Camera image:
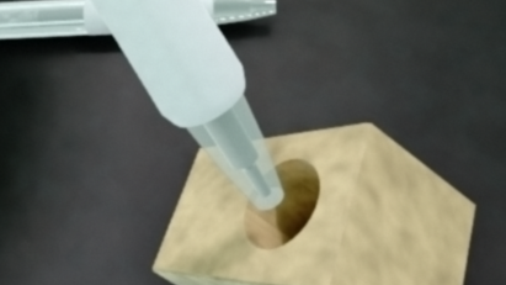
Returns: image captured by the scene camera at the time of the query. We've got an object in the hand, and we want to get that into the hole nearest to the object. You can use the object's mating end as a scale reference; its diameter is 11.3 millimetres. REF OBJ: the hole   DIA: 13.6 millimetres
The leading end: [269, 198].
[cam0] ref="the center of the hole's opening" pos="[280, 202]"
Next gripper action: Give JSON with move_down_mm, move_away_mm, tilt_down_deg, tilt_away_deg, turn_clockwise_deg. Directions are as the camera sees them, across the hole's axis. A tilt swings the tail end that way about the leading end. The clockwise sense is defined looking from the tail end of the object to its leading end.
{"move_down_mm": -0.4, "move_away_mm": 0.7, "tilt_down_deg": 20, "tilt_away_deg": 3, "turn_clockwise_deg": 0}
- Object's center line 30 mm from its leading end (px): [156, 17]
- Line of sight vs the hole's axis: 53.8 deg
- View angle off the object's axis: 54.7 deg
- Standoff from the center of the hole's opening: 2 mm
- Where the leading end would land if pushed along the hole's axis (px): [280, 206]
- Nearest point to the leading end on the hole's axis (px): [268, 194]
